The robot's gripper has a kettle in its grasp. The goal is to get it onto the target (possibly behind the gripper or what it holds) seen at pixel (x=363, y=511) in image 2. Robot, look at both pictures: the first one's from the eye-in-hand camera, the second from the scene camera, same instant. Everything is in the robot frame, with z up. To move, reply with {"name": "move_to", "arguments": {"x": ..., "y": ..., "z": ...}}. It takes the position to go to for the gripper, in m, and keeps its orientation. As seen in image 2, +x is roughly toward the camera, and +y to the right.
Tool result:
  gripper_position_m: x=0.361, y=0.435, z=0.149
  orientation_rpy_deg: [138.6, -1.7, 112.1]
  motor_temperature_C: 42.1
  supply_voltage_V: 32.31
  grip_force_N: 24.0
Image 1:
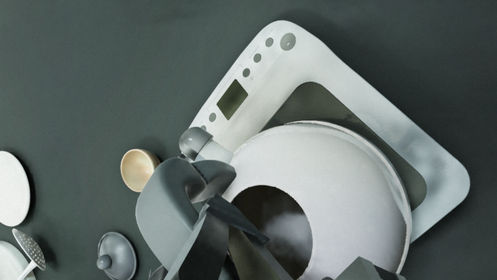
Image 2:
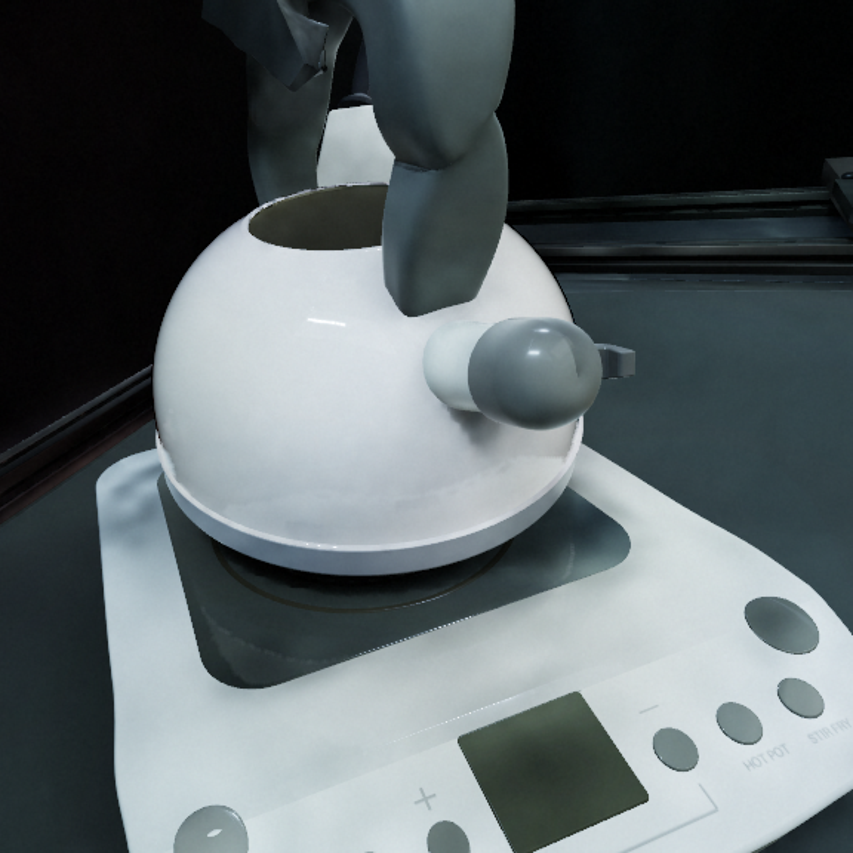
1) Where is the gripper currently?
x=0.361, y=0.435, z=0.149
